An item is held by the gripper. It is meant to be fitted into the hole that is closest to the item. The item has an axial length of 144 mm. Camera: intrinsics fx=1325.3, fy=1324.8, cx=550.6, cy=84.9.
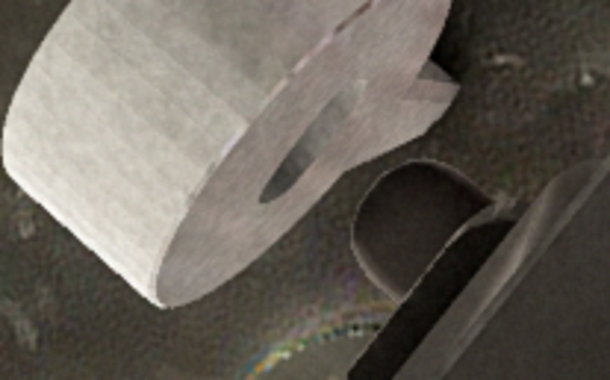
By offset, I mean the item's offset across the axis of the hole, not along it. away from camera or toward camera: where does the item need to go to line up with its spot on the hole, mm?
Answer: toward camera, 4.5 mm
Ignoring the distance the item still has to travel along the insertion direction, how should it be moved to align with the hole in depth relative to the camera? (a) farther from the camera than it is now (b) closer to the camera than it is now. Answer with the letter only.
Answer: b
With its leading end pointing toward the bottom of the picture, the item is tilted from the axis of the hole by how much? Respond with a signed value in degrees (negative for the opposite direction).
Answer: 0
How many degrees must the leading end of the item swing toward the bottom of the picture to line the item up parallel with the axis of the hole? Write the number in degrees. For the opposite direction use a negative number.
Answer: 0
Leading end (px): (373, 188)
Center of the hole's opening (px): (313, 141)
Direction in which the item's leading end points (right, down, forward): [-0.76, -0.63, 0.14]
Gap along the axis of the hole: 9.7 mm
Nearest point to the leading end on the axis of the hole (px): (367, 187)
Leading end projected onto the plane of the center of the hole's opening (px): (321, 144)
